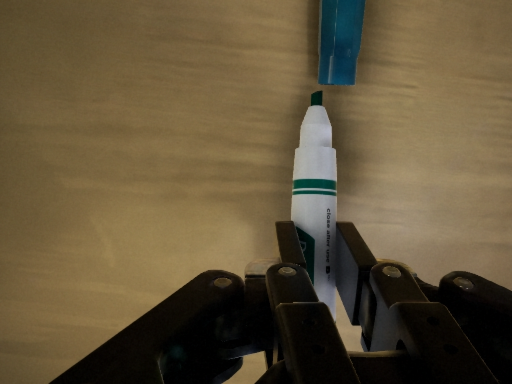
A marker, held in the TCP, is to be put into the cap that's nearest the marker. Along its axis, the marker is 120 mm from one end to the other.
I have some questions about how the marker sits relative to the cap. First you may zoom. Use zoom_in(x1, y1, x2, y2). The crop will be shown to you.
zoom_in(250, 50, 380, 180)
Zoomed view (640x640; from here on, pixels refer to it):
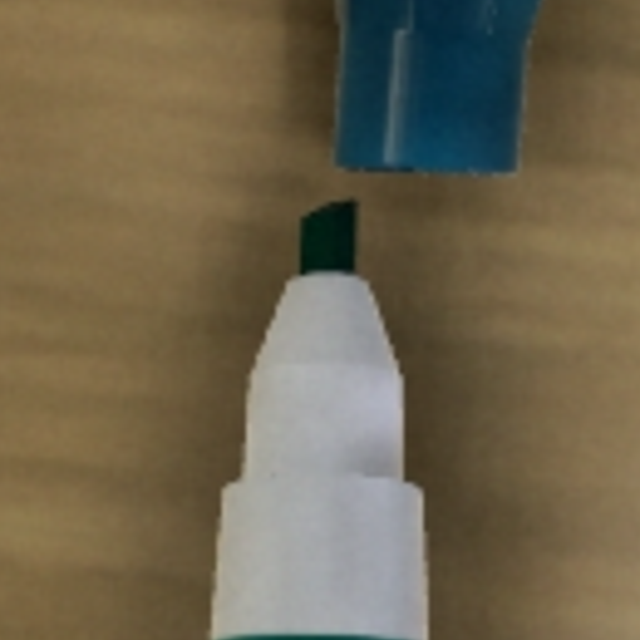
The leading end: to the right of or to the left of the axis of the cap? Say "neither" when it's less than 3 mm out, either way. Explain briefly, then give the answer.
Leading end at (334, 195), cap at (424, 171)
Gap along the axis ≈ 2.1 mm
Pushed straight in, it lands at (336, 168)
Its miss has a component of 88.4 px to the left
Scale that way ≈ 12.66 px/mm
Offset = 88.4 / 12.66 = 7.0 mm
So: Left
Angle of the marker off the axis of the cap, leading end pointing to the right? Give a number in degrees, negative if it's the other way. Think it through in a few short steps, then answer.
Leading end at (334, 195)
30 mm back along its center line: (325, 563)
If it were straight, that would be at (311, 562)
The difference has a component of 15.9 px to the right
At about 12.36 px/mm, that's 15.9 / 12.36 = 1.3 mm
Its rear end leans asin(1.3 / 30) = 2° that way, so its leading end points to the left
So: -2
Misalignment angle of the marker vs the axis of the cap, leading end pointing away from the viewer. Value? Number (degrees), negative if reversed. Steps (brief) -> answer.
If it were straight, the marker would be seen about 90° from end-on
It's seen about 71° from end-on
Its rear end leans 90 - 71 = 19° toward the viewer, so its leading end points away from the viewer
So: 19
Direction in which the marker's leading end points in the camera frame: [0.04, -0.99, 0.10]
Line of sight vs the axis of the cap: 89 degrees
